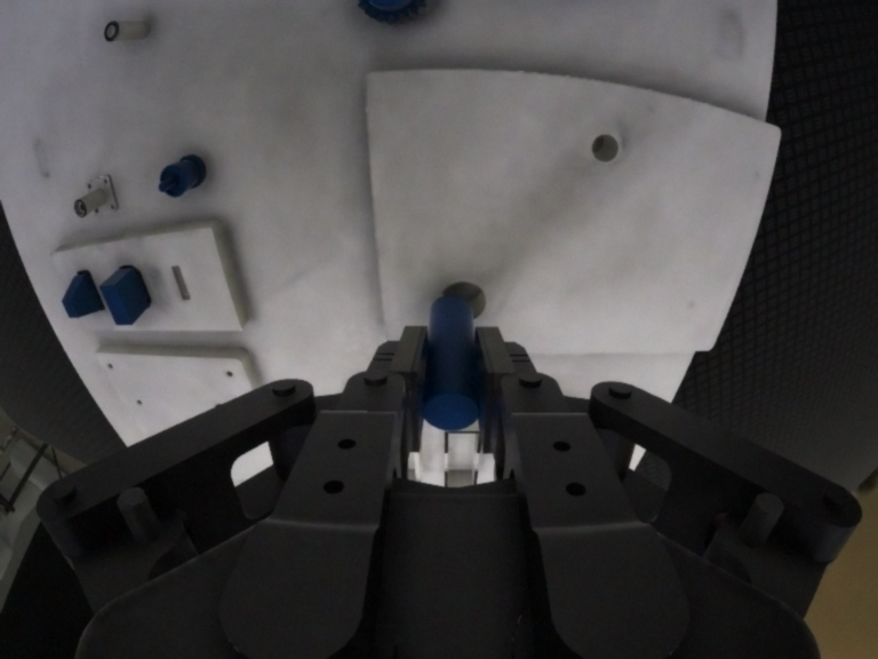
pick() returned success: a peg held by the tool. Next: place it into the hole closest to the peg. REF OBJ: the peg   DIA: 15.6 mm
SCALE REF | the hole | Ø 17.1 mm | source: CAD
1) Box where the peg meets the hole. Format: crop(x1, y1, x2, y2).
crop(360, 220, 590, 450)
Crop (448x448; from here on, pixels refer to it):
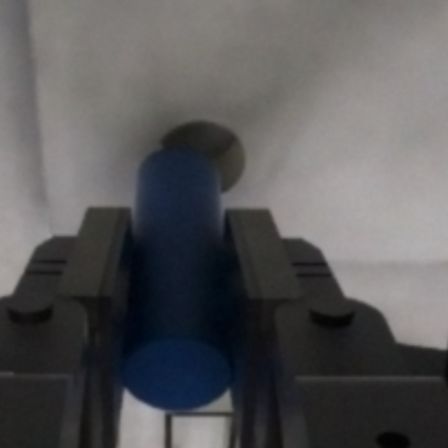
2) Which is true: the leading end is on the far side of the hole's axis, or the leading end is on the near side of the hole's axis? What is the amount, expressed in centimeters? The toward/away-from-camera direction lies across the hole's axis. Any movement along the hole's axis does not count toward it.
Far side, 0.15 cm
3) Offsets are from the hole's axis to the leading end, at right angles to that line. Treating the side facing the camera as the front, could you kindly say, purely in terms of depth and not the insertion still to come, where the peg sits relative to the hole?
Behind it
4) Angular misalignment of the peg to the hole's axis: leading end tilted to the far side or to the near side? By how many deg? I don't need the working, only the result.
Far side, 1.2°
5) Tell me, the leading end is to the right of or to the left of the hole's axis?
Left
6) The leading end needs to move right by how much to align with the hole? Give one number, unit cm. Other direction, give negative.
0.42
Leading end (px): (177, 181)
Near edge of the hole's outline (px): (198, 121)
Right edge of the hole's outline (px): (245, 160)
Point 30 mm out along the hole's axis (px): (205, 264)
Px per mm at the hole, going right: 5.3
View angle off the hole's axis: 32.5°
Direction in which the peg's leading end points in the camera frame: [0.03, -0.58, 0.82]
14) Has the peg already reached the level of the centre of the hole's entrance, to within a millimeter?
No
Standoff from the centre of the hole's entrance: 0.41 cm
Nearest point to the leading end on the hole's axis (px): (200, 173)
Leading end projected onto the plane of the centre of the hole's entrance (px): (177, 169)
